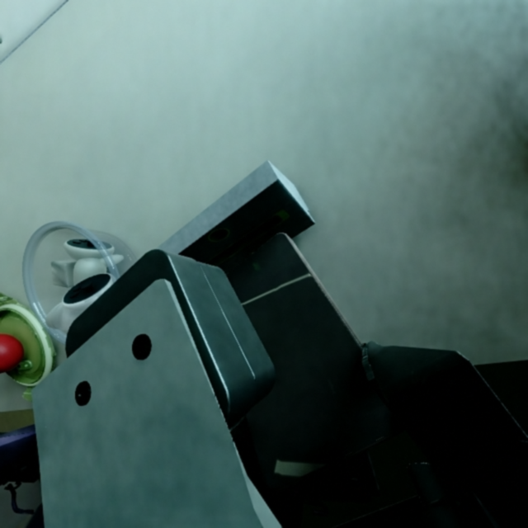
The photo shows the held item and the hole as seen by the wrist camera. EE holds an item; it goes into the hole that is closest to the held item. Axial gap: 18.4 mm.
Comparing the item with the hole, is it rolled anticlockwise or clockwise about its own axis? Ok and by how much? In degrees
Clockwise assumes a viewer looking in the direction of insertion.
1° clockwise
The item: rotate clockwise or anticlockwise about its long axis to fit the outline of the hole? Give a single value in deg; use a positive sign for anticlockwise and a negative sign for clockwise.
1
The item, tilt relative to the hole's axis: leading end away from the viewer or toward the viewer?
away
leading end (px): (248, 261)
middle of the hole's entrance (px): (240, 244)
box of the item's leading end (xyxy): [212, 230, 285, 288]
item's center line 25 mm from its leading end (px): (257, 282)
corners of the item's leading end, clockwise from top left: (212, 284), (278, 230), (285, 237), (221, 288)
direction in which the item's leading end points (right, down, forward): [-0.35, -0.69, 0.63]
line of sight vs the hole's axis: 62°
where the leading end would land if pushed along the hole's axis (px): (240, 244)
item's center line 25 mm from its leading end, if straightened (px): (258, 287)
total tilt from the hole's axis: 19°
